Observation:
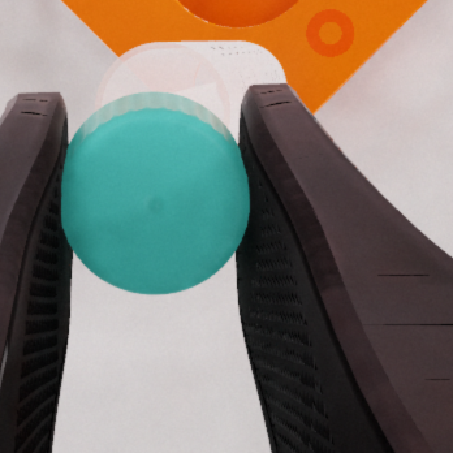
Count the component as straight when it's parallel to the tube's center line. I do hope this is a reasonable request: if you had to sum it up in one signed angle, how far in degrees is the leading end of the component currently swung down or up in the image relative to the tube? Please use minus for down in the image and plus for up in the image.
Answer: +4°

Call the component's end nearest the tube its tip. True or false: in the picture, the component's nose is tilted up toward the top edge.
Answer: True

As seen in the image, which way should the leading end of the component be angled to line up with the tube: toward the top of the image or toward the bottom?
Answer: bottom

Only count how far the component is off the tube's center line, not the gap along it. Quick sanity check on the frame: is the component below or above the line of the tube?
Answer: Below

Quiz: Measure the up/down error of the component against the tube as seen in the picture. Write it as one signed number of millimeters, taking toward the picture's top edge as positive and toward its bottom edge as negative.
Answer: -7.7 mm

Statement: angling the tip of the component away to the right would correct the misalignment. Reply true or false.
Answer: true

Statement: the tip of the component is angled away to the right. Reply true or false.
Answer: false
